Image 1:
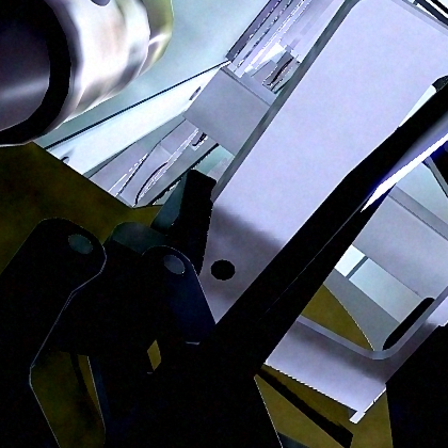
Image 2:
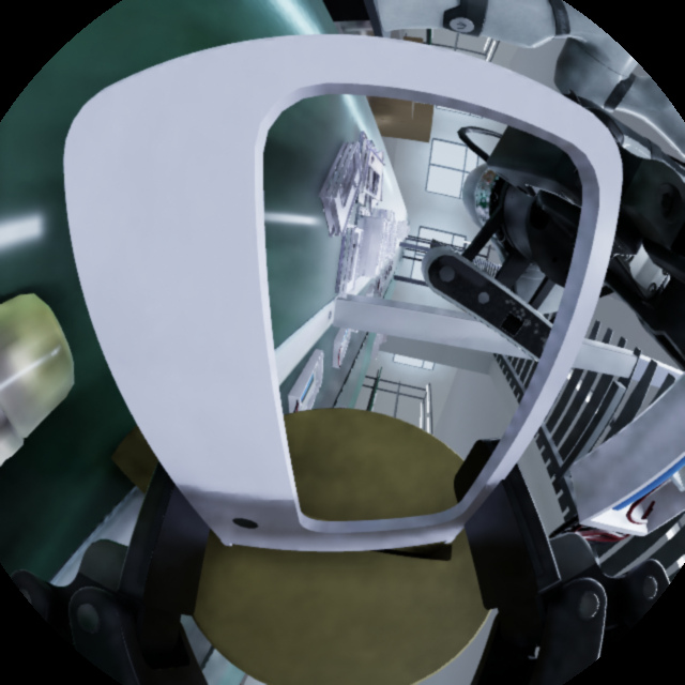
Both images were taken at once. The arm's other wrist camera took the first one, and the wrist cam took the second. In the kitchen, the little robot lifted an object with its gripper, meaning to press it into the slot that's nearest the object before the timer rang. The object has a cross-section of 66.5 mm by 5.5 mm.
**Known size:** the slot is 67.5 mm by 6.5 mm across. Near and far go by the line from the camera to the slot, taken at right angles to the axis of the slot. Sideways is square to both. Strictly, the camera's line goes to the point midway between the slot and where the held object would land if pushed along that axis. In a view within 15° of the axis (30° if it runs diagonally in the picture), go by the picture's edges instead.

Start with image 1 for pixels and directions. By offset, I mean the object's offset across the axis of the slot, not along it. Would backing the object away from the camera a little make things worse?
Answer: No
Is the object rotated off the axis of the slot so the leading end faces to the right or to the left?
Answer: right
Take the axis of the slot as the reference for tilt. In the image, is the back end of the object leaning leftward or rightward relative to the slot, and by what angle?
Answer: Leftward, 5°
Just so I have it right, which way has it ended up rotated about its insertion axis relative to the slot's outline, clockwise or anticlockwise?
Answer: Anticlockwise
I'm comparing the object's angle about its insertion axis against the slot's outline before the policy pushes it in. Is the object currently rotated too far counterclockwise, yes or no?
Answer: Yes.
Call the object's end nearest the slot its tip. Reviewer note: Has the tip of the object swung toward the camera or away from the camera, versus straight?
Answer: The tip has swung 3° toward the camera.
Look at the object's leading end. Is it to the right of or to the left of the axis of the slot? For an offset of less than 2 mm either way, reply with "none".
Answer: none
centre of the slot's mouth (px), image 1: (251, 359)
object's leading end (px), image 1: (248, 361)
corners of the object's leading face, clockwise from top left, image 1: (136, 297), (354, 409), (356, 423), (132, 309)
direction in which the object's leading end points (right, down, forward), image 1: [-0.53, 0.77, 0.37]
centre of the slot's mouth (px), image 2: (345, 535)
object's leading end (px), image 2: (338, 546)
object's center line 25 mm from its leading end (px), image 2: (340, 512)
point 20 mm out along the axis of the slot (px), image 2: (353, 514)
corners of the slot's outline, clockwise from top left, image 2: (247, 493), (452, 542), (450, 561), (238, 509)
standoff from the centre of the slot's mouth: 2.5 mm
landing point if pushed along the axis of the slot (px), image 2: (338, 548)
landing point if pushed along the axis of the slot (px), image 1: (242, 367)
